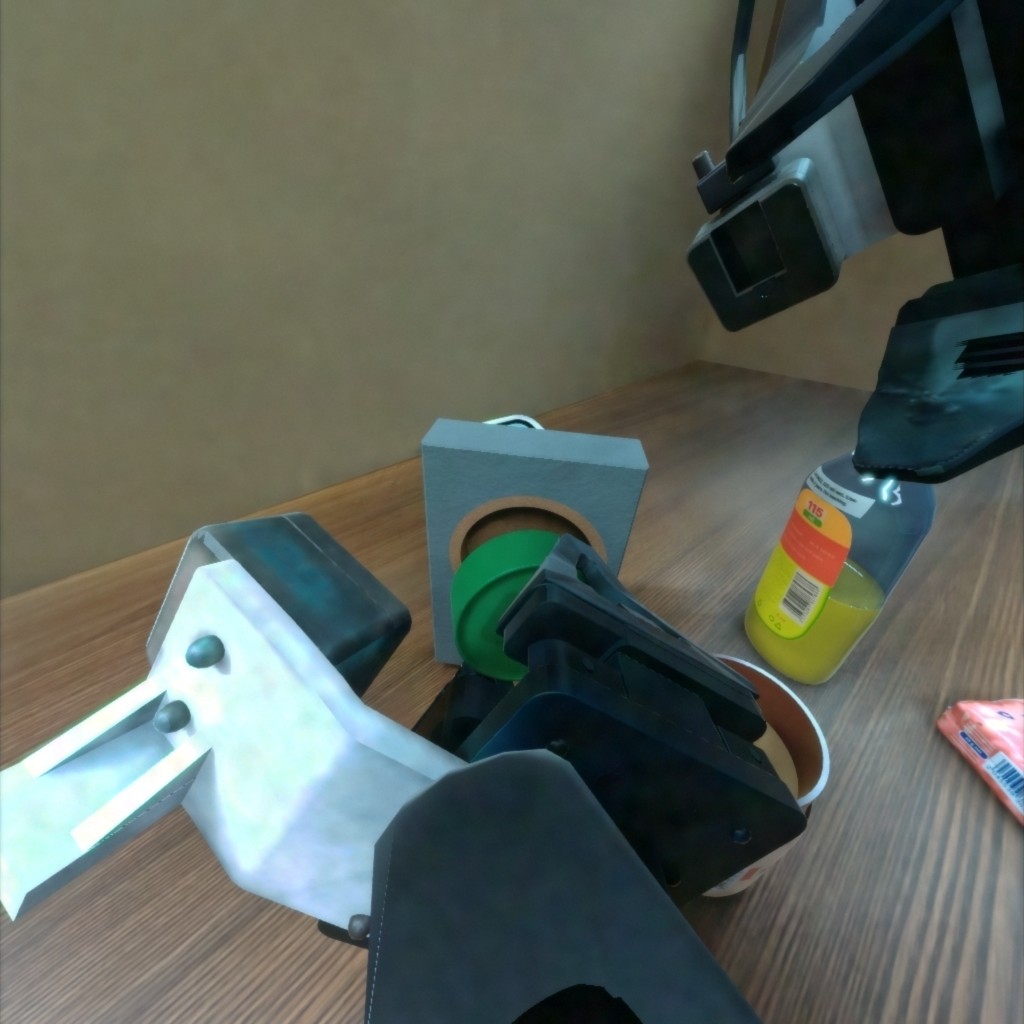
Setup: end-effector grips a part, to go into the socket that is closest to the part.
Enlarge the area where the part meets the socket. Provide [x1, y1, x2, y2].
[370, 470, 640, 740]
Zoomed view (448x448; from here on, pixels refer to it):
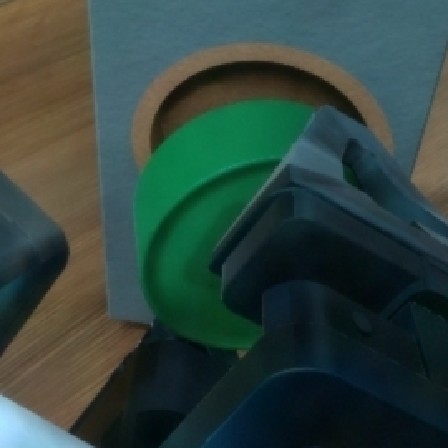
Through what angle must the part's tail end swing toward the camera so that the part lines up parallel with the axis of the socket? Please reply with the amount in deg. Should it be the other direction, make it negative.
-6
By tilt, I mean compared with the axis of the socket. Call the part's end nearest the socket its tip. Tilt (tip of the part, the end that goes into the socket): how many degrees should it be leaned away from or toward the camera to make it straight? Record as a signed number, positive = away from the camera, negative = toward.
-6°
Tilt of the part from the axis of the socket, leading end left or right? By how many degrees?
16° left
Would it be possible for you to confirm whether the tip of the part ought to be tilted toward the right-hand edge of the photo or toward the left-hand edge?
It ought to be tilted toward the right-hand edge.
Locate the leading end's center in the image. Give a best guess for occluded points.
(253, 200)
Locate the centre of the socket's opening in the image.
(259, 154)
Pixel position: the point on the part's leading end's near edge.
(263, 99)
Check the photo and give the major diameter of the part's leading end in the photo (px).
237
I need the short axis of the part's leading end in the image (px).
182
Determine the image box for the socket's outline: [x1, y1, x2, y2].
[150, 61, 372, 232]
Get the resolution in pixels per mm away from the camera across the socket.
2.5
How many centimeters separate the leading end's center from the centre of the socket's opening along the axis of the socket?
1.97 cm
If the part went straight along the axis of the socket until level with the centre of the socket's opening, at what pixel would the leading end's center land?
(259, 154)
